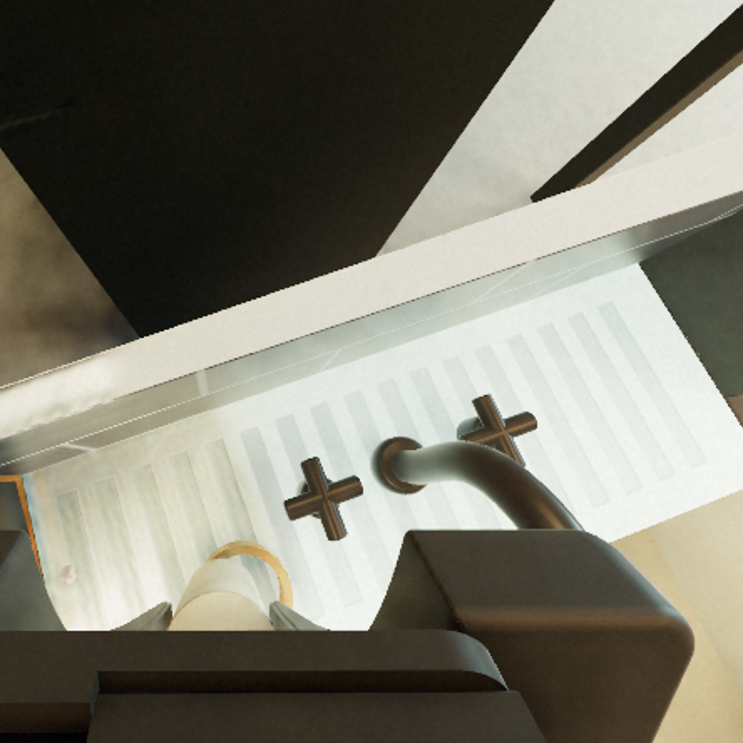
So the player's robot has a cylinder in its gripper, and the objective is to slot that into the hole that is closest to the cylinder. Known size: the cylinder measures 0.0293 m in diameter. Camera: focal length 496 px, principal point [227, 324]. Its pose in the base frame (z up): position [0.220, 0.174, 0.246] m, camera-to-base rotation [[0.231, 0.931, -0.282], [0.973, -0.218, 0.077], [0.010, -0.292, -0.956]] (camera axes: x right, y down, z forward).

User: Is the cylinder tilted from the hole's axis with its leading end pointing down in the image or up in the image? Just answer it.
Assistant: down
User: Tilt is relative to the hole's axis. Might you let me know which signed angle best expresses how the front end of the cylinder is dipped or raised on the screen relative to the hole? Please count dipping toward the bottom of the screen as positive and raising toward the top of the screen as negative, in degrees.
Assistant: +3°
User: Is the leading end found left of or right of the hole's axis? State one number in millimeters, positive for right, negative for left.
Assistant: -10
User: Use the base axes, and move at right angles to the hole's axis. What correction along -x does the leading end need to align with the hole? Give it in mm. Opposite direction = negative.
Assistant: -3
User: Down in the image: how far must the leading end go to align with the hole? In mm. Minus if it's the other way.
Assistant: 1
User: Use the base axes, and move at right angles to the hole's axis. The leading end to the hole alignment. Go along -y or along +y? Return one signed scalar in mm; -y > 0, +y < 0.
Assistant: -9
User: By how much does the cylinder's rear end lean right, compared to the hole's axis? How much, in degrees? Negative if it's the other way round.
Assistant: 0
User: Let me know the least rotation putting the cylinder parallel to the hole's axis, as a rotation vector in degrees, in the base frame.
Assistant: [1, 3, 0]
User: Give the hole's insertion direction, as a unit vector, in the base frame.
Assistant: [0.00, 0.00, -1.00]
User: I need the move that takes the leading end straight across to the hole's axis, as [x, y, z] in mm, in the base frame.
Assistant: [2.9, 9.2, 0.0]
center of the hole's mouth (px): [244, 597]
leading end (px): [221, 597]
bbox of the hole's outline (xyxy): [205, 554, 283, 641]
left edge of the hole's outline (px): [205, 597]
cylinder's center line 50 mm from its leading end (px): [221, 624]
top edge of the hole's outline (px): [244, 554]
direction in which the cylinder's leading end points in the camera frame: [-0.01, 0.35, 0.94]
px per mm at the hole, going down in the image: 2.7
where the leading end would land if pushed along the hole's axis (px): [221, 595]
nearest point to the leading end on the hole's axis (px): [245, 599]
